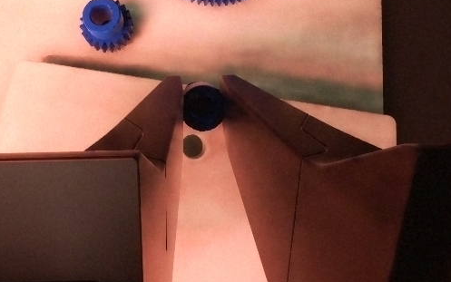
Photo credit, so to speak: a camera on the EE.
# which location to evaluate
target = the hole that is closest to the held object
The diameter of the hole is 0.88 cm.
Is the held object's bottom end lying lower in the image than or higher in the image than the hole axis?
Higher
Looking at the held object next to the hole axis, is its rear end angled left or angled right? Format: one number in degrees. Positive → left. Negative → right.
-1
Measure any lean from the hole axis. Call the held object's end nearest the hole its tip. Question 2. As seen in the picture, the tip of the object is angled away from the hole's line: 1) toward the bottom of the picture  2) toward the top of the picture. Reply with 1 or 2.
2
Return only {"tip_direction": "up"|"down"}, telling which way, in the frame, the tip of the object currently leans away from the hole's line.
{"tip_direction": "up"}
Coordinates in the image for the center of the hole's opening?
(193, 146)
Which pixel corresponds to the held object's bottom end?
(195, 93)
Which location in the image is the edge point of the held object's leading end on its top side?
(195, 81)
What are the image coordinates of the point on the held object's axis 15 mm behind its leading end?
(199, 100)
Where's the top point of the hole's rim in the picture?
(193, 133)
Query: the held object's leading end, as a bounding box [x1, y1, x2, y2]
[183, 81, 206, 105]
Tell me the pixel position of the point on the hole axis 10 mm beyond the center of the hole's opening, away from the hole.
(195, 146)
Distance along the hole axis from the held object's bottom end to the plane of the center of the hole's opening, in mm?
Can't tell exactly when looking along the axis: roughly 8 to 23 mm. A look from the side would help.
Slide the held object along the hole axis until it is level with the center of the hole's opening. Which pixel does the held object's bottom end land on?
(192, 99)
